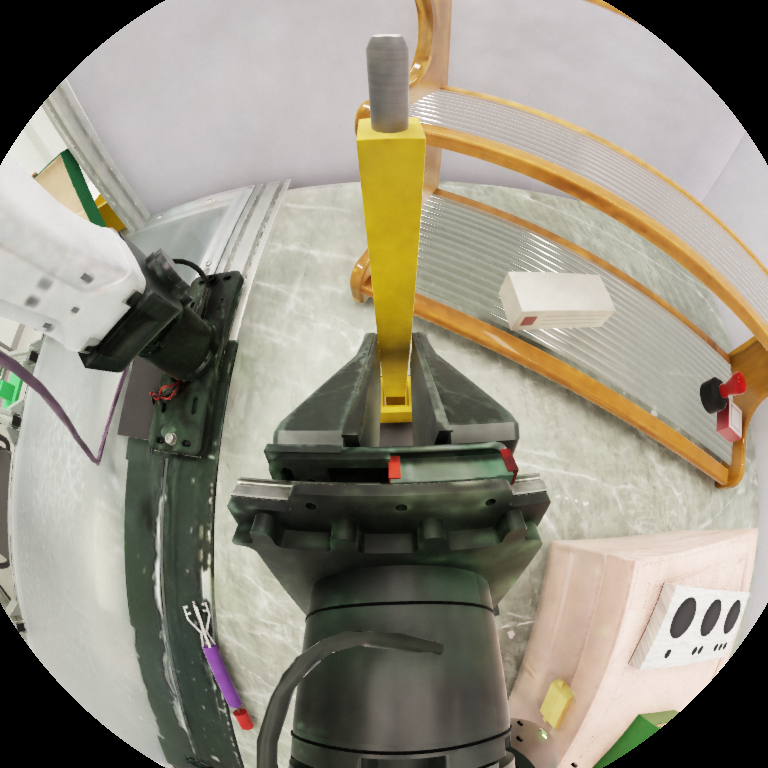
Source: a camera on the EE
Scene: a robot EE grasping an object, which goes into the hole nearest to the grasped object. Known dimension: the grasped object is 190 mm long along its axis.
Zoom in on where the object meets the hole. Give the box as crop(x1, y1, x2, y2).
crop(350, 330, 450, 430)
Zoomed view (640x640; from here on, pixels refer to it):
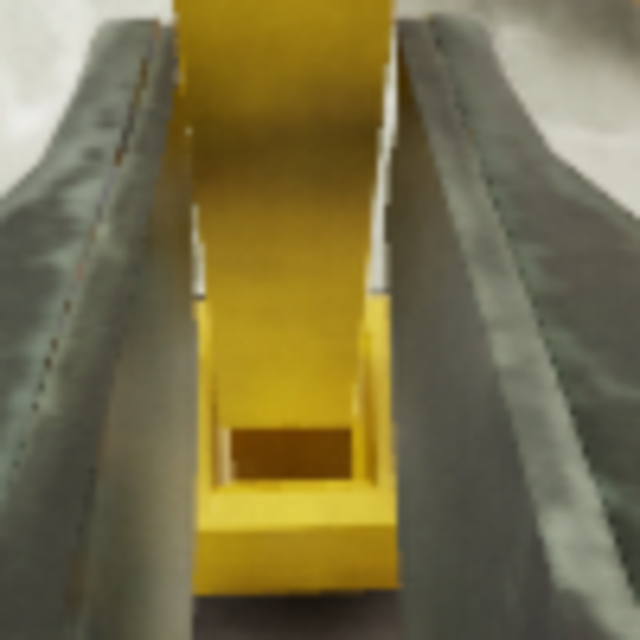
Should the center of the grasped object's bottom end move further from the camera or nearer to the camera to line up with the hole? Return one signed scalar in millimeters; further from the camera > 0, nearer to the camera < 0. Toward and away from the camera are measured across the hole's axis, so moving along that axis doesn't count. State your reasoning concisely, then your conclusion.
Leading end at (285, 372), hole at (291, 411)
Gap along the axis ≈ 4.3 mm
Pushed straight in, it lands at (285, 385)
Its miss has a component of 26.0 px further from the camera
Scale that way ≈ 8.78 px/mm
Offset = 26.0 / 8.78 = 3.0 mm
=> -3.0
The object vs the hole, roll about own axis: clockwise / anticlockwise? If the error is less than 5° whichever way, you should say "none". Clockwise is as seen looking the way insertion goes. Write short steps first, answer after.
Across its leading end, its midline runs from (223, 373) to (346, 370)
Matched to the hole, that would run from (223, 373) to (346, 370)
So it's rolled about 0°
=> none
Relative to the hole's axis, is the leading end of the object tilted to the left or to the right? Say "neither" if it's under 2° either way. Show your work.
Leading end at (285, 372)
50 mm back along its center line: (283, 169)
If it were straight, that would be at (278, 169)
The difference has a component of 4.4 px to the right
At about 12.17 px/mm, that's 4.4 / 12.17 = 0.4 mm
Its top leans asin(0.4 / 50) = 0° that way
=> neither
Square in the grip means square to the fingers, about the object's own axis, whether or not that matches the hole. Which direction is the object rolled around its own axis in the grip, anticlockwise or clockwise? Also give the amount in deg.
Anticlockwise, 1°
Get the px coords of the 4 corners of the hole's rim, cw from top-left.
(211, 339), (366, 334), (373, 484), (214, 489)
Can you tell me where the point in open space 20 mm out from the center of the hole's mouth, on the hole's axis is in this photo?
(290, 346)
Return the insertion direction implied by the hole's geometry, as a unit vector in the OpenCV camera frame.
[0.04, 0.35, 0.94]
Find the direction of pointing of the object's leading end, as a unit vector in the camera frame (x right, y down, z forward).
[0.03, 0.35, 0.94]
